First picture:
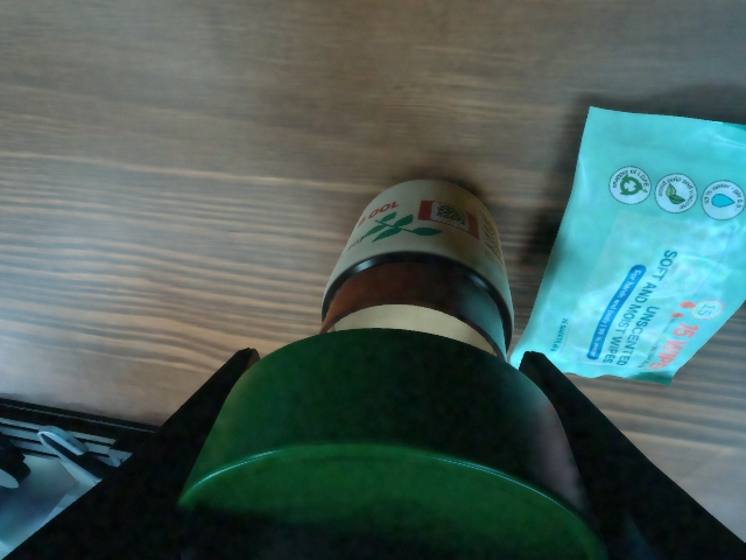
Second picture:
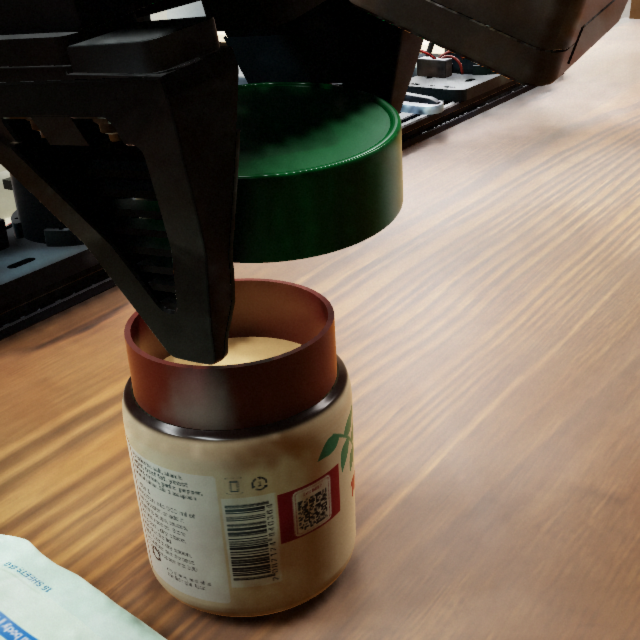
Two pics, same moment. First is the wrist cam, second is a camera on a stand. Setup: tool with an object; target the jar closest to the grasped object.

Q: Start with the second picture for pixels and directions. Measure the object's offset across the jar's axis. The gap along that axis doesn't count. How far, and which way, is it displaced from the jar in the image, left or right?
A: 13.6 mm right
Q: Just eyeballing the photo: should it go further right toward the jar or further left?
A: It should go further left.
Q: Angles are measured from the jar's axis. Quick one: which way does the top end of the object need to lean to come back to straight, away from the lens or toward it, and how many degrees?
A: Away from the lens, 7°
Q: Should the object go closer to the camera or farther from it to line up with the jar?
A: Farther
